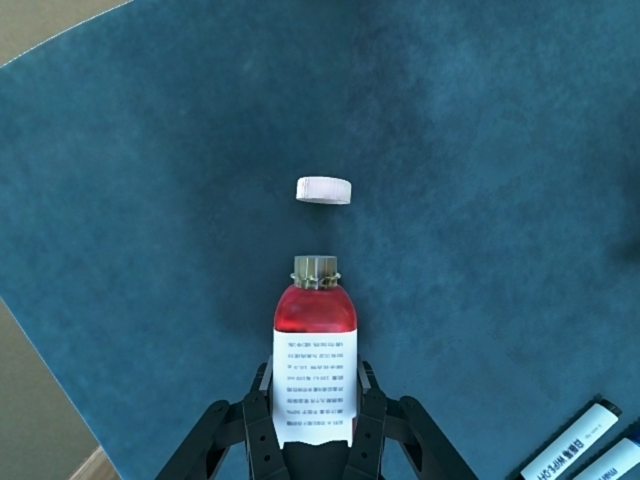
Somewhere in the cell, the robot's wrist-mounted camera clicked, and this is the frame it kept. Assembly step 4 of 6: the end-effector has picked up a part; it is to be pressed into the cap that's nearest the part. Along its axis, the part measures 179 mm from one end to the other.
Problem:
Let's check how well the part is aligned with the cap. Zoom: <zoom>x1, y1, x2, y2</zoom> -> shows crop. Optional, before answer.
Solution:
<zoom>190, 170, 470, 450</zoom>
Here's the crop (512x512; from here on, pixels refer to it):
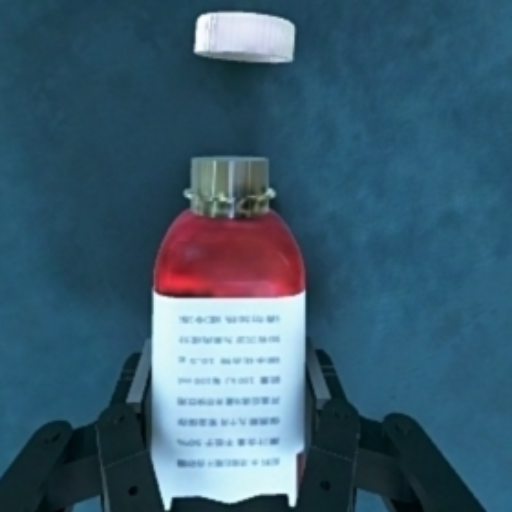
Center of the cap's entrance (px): (243, 57)
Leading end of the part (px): (230, 158)
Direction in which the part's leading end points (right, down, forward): [0.01, -1.00, 0.02]
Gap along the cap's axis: 43 mm
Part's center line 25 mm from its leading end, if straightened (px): (225, 215)
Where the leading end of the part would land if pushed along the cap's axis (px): (237, 57)
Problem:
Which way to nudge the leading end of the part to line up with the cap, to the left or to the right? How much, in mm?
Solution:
2 mm right
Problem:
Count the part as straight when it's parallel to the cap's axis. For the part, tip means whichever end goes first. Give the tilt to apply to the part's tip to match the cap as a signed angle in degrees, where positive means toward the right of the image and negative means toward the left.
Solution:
+4°
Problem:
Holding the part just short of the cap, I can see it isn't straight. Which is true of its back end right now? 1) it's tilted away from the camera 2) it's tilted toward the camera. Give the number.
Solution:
2
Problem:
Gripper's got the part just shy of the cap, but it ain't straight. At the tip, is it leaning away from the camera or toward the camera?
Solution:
Away
